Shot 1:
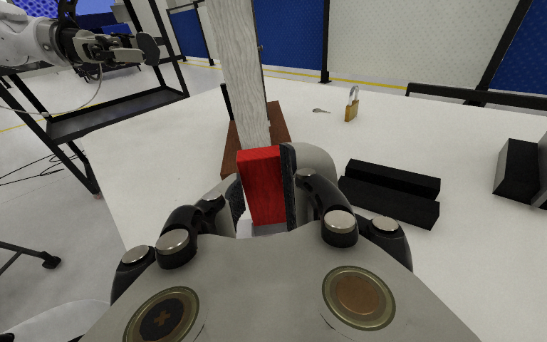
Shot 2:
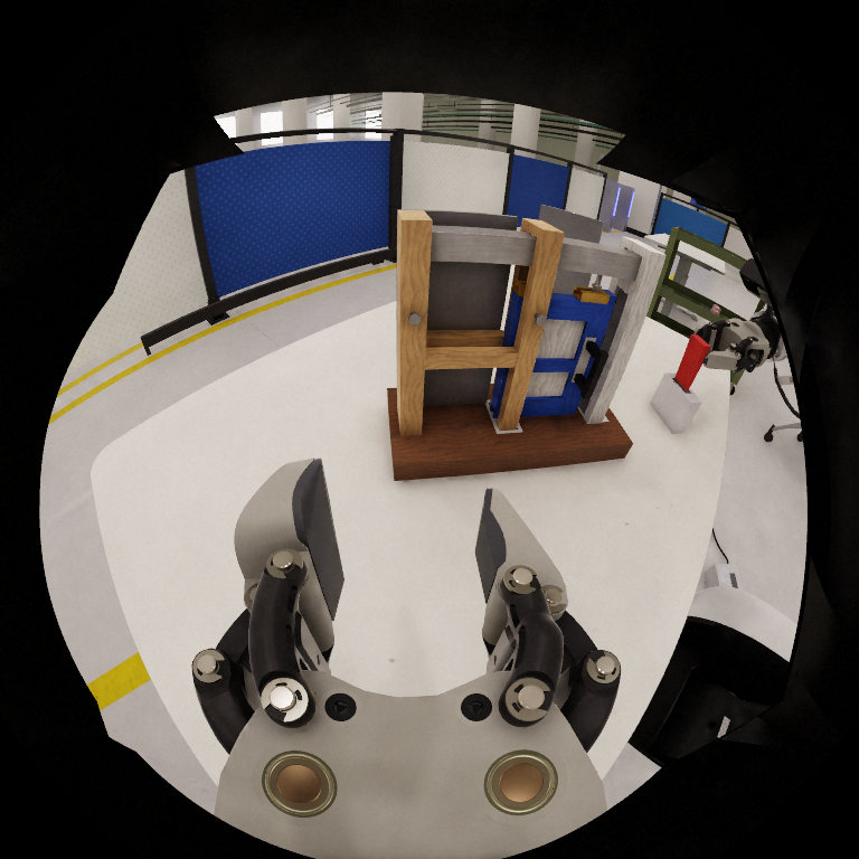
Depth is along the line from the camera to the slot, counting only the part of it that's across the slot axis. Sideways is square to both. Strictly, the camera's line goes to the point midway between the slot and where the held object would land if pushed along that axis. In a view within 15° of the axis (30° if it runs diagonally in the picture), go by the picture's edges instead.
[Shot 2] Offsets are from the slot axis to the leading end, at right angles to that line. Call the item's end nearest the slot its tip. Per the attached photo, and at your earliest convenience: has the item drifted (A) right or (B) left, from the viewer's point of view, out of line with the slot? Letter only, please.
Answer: B
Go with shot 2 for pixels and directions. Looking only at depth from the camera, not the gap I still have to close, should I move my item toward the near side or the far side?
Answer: Toward the far side.
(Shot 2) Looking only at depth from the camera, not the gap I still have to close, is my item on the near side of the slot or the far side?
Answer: It's on the near side.
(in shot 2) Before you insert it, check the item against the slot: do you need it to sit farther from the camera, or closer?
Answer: Farther
